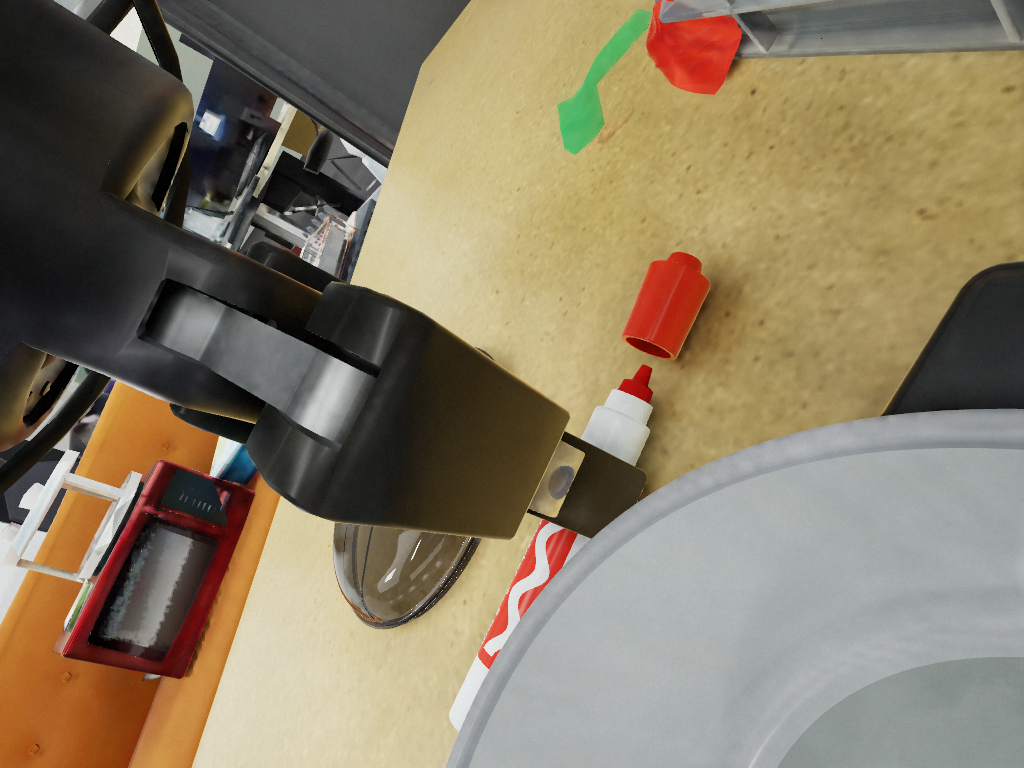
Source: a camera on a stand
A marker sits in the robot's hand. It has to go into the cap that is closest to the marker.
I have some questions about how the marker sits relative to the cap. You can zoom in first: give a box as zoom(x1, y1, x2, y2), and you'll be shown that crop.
zoom(580, 310, 730, 460)
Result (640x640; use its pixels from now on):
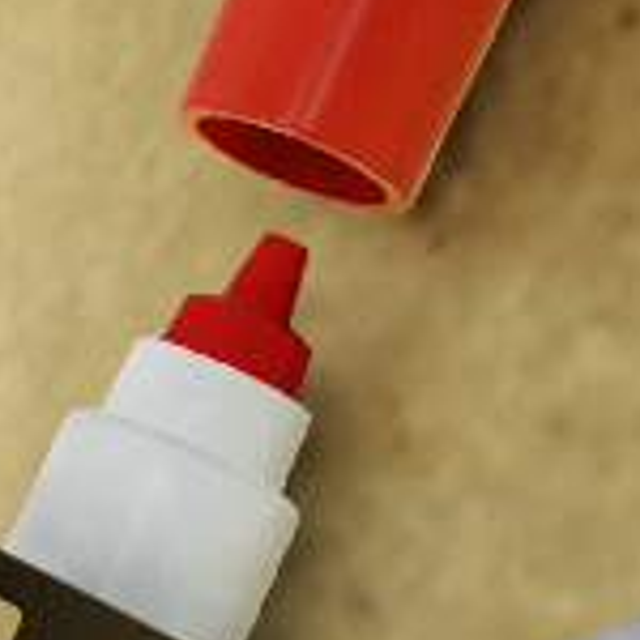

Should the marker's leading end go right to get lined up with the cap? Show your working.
Leading end at [286, 242], cap at [290, 161]
Gap along the axis ≈ 4.8 mm
Pushed straight in, it lands at [315, 176]
Its miss has a component of 29.0 px right
Scale that way ≈ 15.46 px/mm
Offset = 29.0 / 15.46 = 1.9 mm
So: No

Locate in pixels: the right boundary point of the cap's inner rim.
[387, 200]

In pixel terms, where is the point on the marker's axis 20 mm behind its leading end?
[159, 517]

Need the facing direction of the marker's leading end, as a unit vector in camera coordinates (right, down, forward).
[0.43, -0.90, 0.08]
